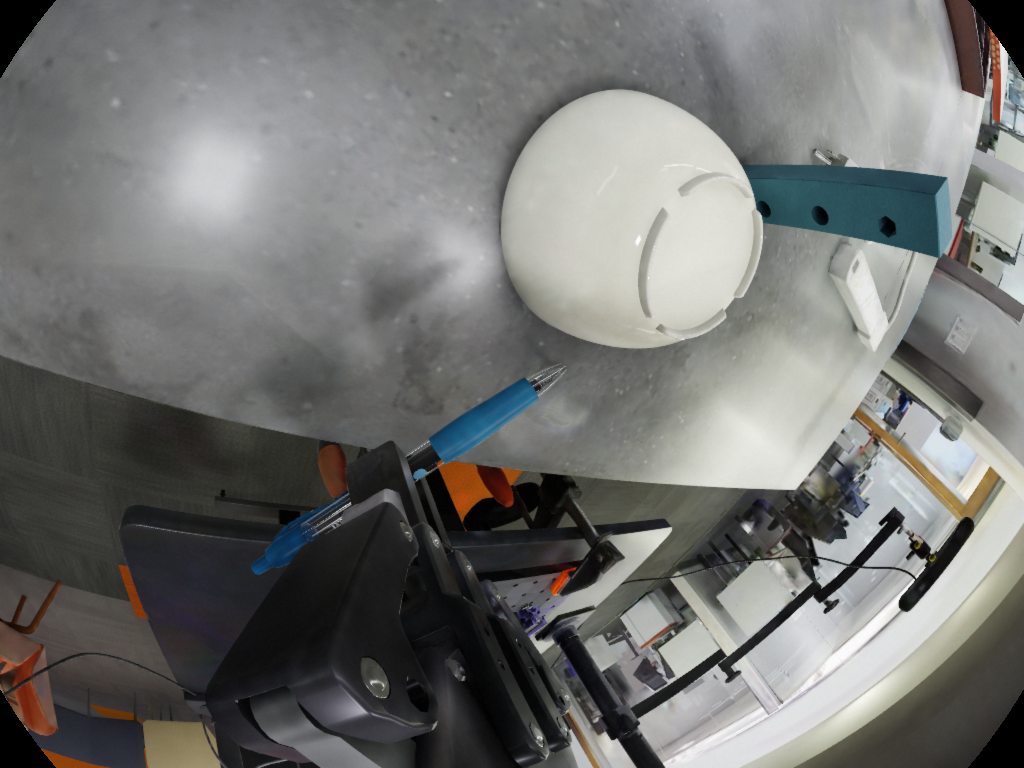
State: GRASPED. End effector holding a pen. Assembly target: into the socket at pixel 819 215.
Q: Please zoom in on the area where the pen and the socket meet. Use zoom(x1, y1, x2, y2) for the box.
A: zoom(480, 100, 970, 590)
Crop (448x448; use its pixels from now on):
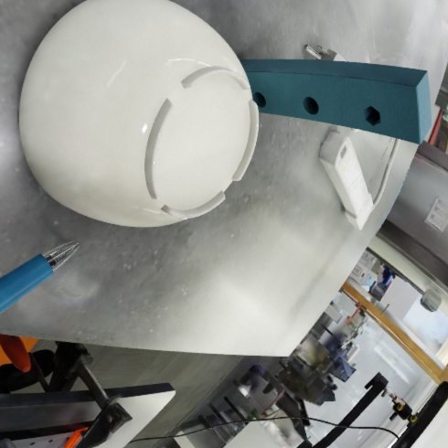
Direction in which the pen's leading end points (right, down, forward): [0.83, -0.54, 0.15]
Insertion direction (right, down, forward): [0.82, -0.58, 0.01]
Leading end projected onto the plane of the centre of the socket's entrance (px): (297, 83)
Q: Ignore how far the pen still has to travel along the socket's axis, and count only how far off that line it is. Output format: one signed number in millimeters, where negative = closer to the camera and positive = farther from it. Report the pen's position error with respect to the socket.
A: -2.3
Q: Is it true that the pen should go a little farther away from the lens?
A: Yes
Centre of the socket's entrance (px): (310, 105)
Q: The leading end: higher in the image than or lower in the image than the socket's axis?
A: Higher
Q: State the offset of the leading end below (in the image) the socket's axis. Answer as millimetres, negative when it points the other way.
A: -13.9
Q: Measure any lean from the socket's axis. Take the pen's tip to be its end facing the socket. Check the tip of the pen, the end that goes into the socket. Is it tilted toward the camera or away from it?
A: Away from it
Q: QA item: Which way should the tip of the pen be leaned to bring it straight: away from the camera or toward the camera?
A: The tip should be leaned 8° toward the camera.
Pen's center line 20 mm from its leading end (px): (35, 271)
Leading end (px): (76, 243)
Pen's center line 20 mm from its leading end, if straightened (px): (35, 273)
